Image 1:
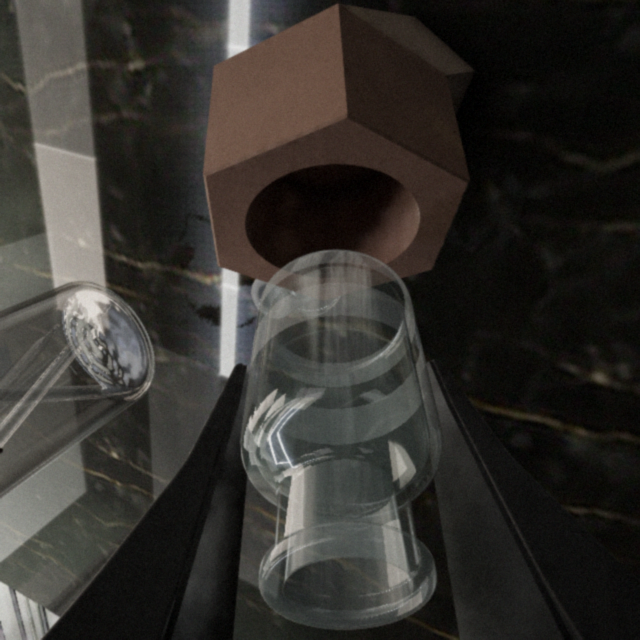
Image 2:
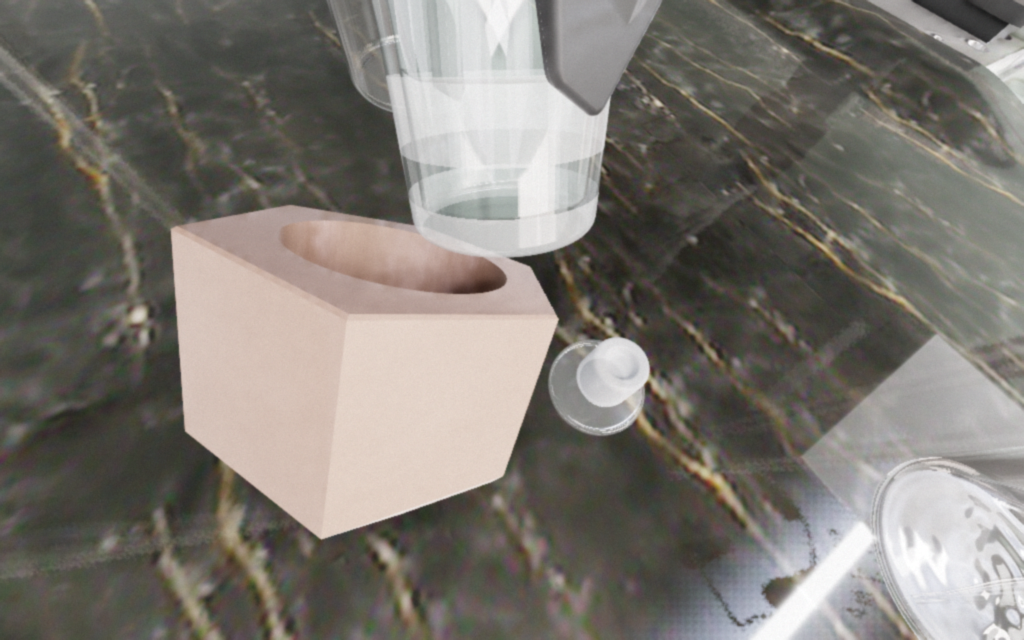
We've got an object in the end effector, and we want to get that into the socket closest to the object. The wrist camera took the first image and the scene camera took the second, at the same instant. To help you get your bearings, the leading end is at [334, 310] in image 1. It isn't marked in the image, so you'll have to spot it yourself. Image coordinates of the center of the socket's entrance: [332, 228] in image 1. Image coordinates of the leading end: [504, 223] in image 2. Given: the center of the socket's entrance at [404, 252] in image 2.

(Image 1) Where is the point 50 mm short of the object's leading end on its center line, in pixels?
[341, 448]

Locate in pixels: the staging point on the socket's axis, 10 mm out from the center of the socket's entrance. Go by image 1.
[334, 260]

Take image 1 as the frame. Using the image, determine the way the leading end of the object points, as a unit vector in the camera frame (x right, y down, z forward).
[-0.01, -0.62, 0.79]

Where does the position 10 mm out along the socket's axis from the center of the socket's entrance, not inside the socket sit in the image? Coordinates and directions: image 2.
[412, 204]

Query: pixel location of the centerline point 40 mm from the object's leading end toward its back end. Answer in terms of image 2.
[498, 13]

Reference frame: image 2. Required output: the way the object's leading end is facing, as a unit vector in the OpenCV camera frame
[0.02, 0.81, 0.59]

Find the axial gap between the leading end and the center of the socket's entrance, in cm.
0.97 cm

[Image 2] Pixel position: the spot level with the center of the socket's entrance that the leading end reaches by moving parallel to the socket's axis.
[495, 260]

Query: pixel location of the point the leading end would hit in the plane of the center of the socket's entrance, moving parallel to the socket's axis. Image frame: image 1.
[333, 282]

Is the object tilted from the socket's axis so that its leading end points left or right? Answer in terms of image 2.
Right

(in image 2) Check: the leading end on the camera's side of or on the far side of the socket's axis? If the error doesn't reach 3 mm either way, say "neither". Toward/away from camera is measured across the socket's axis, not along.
Far side

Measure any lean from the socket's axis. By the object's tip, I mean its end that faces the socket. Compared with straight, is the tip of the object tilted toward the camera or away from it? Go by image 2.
The tip is tilted 14° away from the camera.

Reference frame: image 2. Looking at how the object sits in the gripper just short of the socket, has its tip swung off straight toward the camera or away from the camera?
Its tip has swung 14° away from the camera.

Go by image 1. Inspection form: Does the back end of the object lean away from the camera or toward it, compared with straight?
The back end leans 22° toward the camera.
